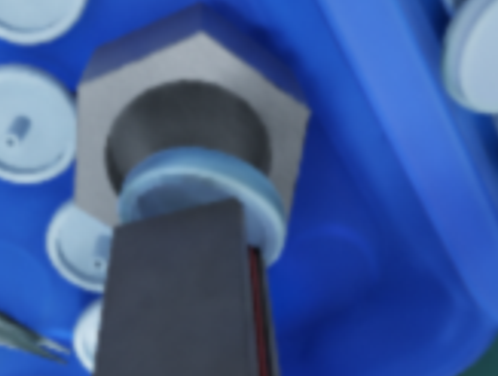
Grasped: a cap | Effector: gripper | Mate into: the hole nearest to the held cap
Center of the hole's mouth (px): (188, 160)
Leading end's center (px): (205, 204)
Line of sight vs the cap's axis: 50°
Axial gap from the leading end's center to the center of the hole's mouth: 24 mm
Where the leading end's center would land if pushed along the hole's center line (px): (203, 154)

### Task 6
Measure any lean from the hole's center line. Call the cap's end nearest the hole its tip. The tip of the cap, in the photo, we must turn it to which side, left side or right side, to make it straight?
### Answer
left

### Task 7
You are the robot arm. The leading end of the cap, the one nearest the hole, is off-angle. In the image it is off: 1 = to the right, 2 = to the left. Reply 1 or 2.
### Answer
1

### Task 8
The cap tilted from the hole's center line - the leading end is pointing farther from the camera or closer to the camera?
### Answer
Closer

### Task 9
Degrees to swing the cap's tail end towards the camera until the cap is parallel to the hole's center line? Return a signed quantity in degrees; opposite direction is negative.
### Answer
21

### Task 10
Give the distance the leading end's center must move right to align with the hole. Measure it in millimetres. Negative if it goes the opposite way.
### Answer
-3

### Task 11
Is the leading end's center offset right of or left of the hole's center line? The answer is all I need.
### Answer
Right
